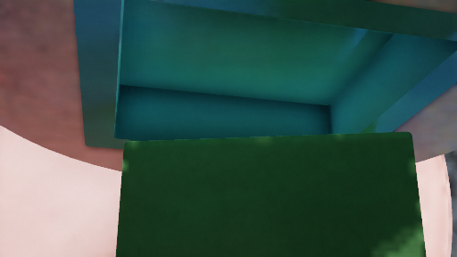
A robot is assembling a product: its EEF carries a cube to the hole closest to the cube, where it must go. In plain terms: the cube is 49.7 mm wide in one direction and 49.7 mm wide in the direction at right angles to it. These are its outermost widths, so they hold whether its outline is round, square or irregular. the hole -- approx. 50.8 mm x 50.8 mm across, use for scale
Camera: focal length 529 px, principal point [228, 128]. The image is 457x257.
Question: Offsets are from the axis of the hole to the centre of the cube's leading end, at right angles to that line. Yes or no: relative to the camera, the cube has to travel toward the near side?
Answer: Yes
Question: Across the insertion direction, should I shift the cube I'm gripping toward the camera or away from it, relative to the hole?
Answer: I should shift it toward the camera.
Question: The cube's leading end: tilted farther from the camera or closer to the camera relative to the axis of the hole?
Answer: Closer
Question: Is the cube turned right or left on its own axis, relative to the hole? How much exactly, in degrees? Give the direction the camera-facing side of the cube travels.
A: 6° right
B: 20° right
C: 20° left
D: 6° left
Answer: C
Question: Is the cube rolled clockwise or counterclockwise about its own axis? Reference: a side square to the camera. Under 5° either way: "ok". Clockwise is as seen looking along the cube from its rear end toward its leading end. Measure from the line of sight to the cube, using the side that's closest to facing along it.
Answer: ok
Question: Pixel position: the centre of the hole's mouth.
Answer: [257, 99]
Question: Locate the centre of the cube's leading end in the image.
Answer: [270, 171]
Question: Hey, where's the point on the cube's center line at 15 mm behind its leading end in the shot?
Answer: [271, 242]
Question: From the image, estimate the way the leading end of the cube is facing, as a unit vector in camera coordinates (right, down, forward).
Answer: [0.00, -0.94, 0.33]
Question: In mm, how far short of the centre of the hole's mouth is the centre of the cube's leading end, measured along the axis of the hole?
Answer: 6.9 mm
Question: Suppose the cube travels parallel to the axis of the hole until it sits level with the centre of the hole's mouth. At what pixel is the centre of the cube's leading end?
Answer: [269, 142]
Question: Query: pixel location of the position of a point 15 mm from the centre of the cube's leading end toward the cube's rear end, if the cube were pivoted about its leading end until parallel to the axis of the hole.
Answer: [272, 241]
